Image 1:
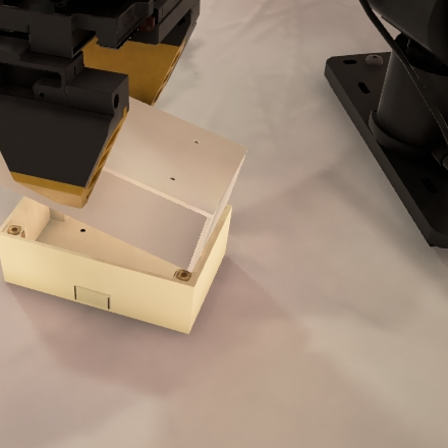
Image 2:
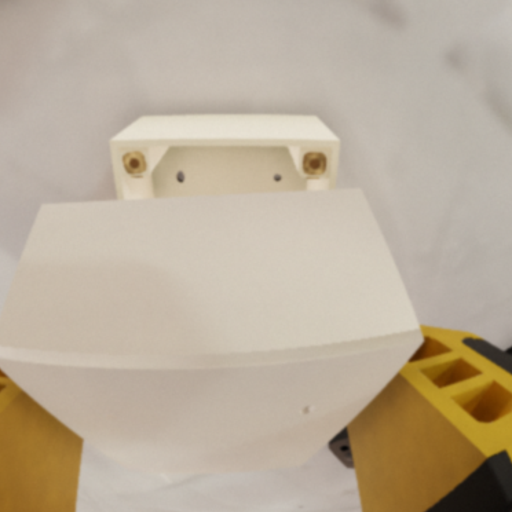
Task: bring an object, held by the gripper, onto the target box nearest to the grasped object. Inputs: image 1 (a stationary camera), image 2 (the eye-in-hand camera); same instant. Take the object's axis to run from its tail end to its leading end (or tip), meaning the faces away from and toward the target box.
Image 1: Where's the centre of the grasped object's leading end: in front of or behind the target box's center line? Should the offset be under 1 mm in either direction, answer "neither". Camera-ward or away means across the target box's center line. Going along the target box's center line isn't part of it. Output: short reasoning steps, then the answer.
Image 1: leading end at (113, 190), target box at (116, 219)
Image 2: leading end at (209, 335), target box at (224, 290)
Let g be the gap along the axis, d the offset away from image 1's camera, and s the offset to the right in image 1
s ≈ -1.2 mm
In image 1 it looks 14.6 mm out along the axis: 0.76 g + 0.65 d = 14.6
In image 2 it looks 14.5 mm out along the axis: 0.65 g - 0.34 d + 0.68 s = 14.5
Solving: g = 21.9 mm, d = -3.2 mm
Answer: In front
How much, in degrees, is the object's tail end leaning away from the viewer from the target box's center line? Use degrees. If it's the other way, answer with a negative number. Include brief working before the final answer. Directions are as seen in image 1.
Leading end at (113, 190)
30 mm back along its center line: (128, 144)
If it were straight, that would be at (112, 143)
The difference has a component of 0.6 px away from the viewer
At about 1.18 px/mm, that's 0.6 / 1.18 = 0.5 mm
Its tail end leans asin(0.5 / 30) = 1° that way, so its leading end points toward the viewer
Answer: 1
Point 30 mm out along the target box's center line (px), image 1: (115, 174)
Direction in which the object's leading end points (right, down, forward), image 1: [-0.25, 0.73, 0.64]
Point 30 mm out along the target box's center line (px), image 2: (218, 355)
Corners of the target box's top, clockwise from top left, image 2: (108, 140), (341, 139), (299, 382), (150, 375)
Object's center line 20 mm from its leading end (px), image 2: (211, 395)
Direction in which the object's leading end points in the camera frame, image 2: [-0.01, -0.64, 0.77]
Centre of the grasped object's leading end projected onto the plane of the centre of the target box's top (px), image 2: (215, 290)
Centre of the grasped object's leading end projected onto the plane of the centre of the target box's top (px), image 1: (113, 222)
